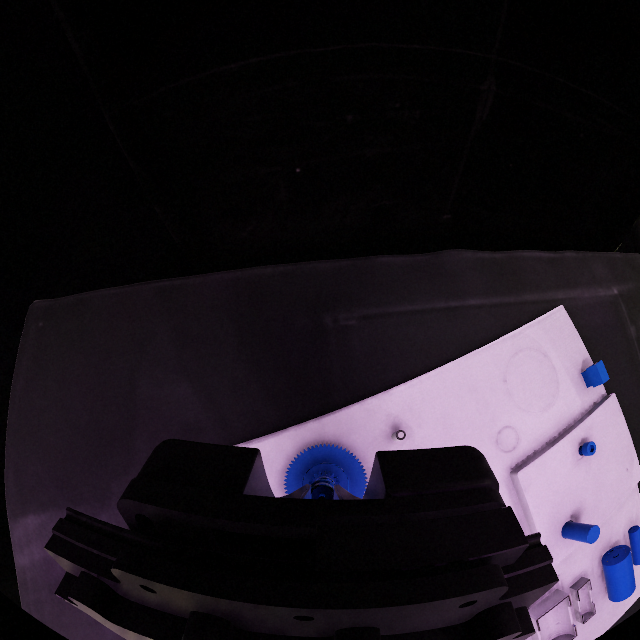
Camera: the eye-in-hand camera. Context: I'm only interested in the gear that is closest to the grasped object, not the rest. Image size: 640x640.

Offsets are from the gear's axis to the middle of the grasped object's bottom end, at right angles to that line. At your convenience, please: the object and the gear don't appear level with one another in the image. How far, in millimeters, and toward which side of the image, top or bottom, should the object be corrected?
Toward the bottom, 2 mm
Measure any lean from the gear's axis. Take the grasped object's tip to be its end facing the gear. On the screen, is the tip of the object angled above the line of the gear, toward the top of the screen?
Yes
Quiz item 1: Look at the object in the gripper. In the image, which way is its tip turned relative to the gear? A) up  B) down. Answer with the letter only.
A
